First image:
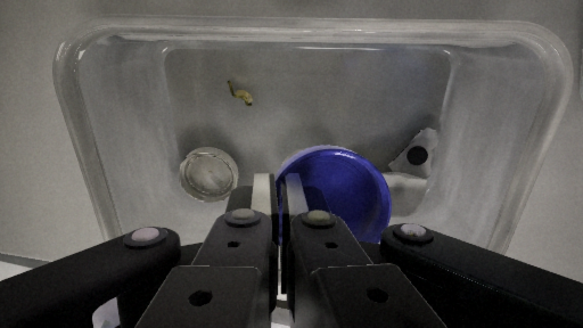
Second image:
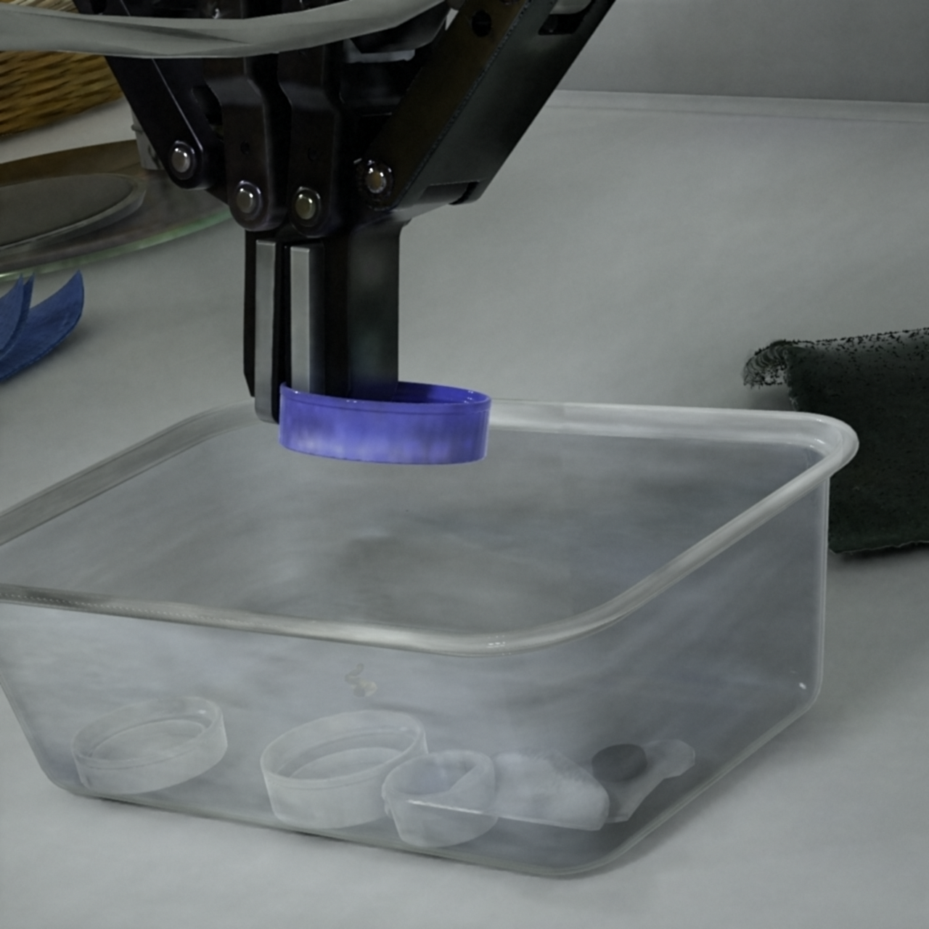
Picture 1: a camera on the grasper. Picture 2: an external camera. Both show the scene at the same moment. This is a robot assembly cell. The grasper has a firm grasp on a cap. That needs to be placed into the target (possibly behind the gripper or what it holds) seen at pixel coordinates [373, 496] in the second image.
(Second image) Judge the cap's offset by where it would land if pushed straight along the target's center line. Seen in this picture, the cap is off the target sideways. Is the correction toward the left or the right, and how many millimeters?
Toward the left, 3.6 mm
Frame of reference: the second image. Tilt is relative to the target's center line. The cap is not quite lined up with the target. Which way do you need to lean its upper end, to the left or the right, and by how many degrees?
To the left, 15°
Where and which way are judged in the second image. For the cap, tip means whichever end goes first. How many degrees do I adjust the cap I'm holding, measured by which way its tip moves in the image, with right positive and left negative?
15°
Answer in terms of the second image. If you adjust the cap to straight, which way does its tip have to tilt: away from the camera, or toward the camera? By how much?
Away from the camera, 9 degrees
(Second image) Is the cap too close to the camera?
Yes.
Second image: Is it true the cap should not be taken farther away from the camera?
No
